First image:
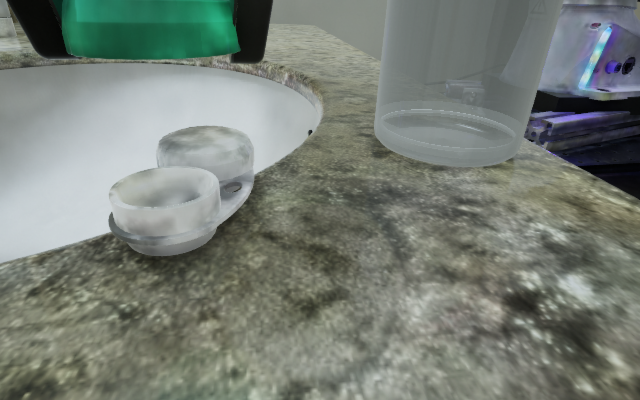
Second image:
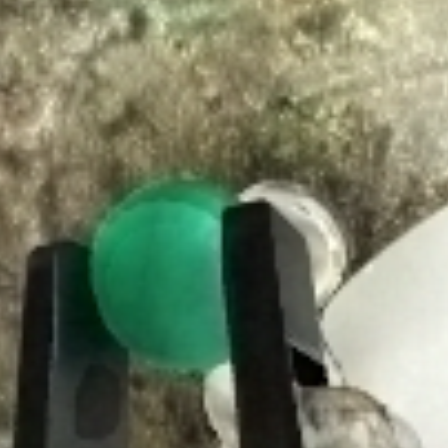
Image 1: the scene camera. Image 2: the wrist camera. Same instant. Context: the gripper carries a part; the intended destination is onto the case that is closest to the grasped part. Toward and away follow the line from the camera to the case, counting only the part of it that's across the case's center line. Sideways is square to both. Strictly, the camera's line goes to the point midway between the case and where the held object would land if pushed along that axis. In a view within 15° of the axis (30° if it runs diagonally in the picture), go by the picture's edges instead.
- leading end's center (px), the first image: [160, 50]
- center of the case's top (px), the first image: [165, 185]
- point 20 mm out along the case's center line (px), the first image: [153, 109]
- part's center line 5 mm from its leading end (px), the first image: [156, 22]
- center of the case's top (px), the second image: [276, 258]
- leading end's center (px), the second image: [188, 266]
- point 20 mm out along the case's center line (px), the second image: [252, 294]
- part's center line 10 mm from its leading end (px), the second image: [169, 289]
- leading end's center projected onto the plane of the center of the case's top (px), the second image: [241, 210]
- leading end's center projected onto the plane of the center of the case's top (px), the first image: [182, 204]

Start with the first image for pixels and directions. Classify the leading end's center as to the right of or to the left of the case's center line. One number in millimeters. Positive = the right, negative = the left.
3.2

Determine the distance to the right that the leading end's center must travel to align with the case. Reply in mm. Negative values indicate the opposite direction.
-3.2

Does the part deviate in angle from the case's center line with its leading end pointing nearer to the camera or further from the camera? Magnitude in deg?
nearer, 2°

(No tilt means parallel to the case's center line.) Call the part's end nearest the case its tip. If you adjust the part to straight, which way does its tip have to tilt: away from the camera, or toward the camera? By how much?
Away from the camera, 2 degrees

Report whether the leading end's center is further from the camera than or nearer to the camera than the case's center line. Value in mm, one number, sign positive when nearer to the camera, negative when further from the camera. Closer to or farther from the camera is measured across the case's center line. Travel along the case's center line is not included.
12.1

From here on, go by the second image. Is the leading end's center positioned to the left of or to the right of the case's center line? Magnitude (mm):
left, 7.7 mm

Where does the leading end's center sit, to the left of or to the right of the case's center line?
left
